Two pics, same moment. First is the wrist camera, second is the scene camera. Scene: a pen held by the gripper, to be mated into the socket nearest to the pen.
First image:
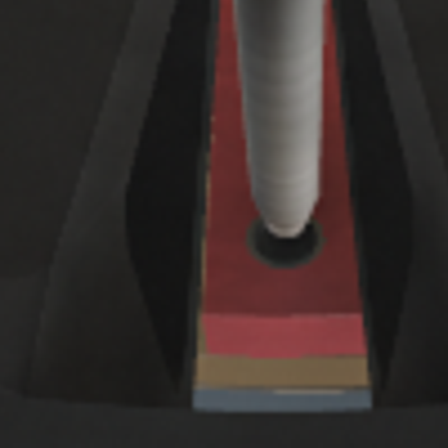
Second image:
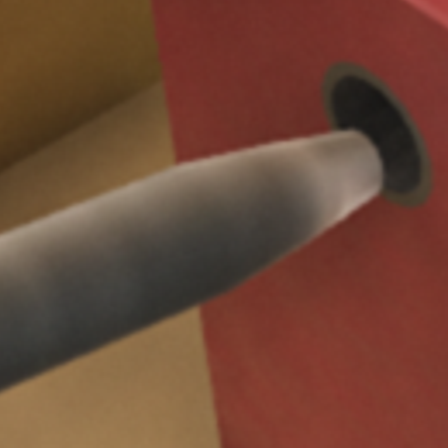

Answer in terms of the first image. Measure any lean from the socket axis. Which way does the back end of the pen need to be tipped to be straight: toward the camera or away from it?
The back end needs to be tipped away from the camera.
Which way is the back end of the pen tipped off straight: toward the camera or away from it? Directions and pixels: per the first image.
The back end is tipped toward the camera.
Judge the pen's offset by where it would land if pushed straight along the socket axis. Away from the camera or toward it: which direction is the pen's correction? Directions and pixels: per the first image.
Toward the camera.
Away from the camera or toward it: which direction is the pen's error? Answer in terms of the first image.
Away from the camera.
